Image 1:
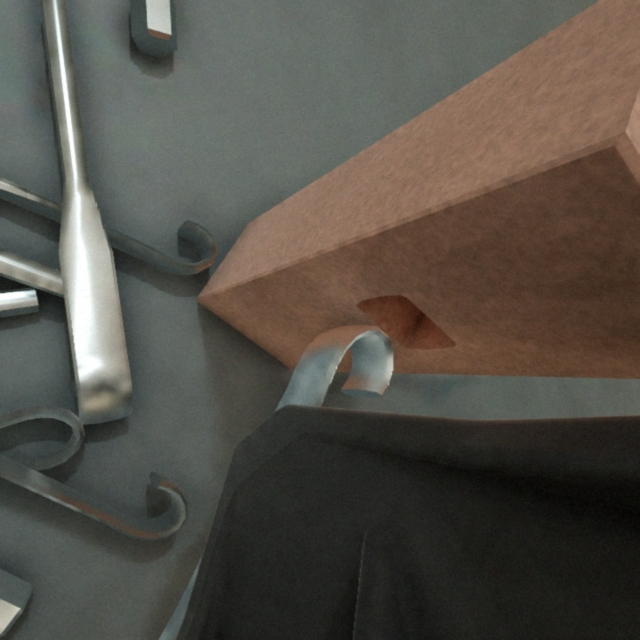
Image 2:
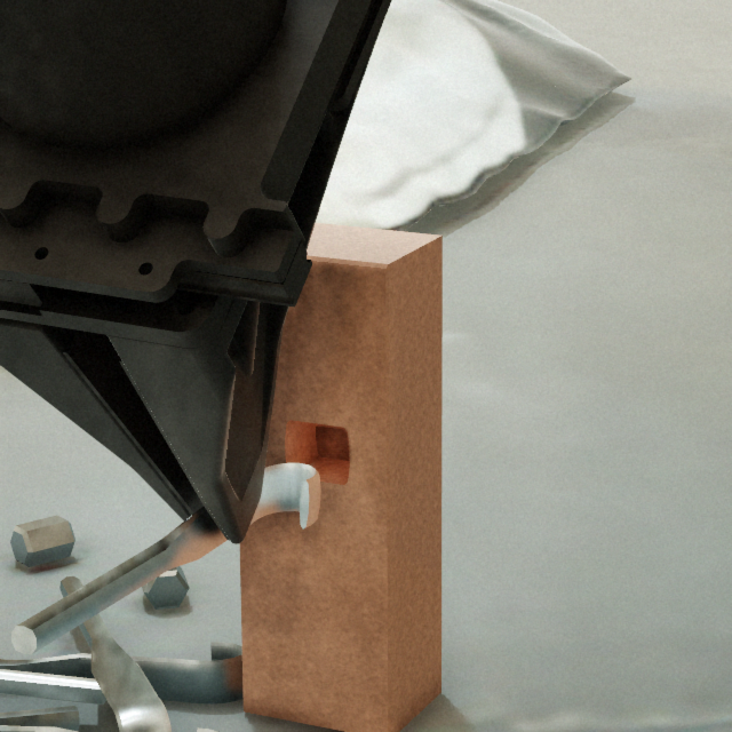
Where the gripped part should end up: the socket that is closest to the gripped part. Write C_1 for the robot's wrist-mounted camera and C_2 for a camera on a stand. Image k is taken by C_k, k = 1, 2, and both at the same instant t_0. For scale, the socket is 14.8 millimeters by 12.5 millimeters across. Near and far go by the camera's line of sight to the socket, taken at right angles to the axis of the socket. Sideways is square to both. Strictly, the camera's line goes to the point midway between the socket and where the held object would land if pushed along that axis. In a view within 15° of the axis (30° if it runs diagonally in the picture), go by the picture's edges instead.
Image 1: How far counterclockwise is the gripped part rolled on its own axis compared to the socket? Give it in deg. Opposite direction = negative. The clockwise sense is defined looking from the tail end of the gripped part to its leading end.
-3
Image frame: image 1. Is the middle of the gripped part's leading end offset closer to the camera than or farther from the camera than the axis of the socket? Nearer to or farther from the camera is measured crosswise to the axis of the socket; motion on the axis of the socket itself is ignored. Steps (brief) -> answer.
Image 1: leading end at (365, 331), socket at (404, 324)
Image 2: leading end at (305, 487), socket at (317, 452)
Let g be the gap along the axis, d the offset away from image 1's camera, and s the offset to the right in image 1
s ≈ -5.4 mm
In image 1 it looks 3.9 mm out along the axis: 0.9 g + 0.43 d + 0.02 s = 3.9
In image 2 it looks 4.6 mm across the axis (down is positive): 1.0 d + 0.06 s = 4.6
Solving: g = 2.1 mm, d = 4.9 mm
Answer: Farther
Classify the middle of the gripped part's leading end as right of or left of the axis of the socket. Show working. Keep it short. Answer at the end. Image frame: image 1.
Leading end at (365, 331), socket at (404, 324)
Gap along the axis ≈ 2.1 mm
Pushed straight in, it lands at (370, 321)
Its miss has a component of 32.0 px left
Scale that way ≈ 5.87 px/mm
Offset = 32.0 / 5.87 = 5.5 mm
Answer: Left
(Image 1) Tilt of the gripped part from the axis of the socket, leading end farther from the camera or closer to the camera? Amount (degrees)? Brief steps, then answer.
Leading end at (365, 331)
10 mm back along its center line: (341, 380)
If it were straight, that would be at (340, 380)
The difference has a component of 0.4 px closer to the camera
At about 1.69 px/mm, that's 0.4 / 1.69 = 0.2 mm
Its tail end leans asin(0.2 / 10) = 1° that way, so its leading end points farther from the camera
Answer: Farther, 1°
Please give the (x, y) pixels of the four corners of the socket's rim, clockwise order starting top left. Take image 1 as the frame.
(351, 302), (401, 292), (460, 347), (407, 349)
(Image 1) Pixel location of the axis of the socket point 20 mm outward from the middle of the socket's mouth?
(353, 432)
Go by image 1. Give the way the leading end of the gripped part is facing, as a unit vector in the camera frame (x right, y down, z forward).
[0.44, -0.81, 0.39]
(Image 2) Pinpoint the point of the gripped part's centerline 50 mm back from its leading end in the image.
(186, 560)
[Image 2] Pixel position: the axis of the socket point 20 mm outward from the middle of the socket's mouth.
(272, 481)
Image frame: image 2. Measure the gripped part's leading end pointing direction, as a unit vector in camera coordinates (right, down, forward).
[0.43, -0.23, 0.87]
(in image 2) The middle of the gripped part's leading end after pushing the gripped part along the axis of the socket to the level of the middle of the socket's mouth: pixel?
(309, 483)
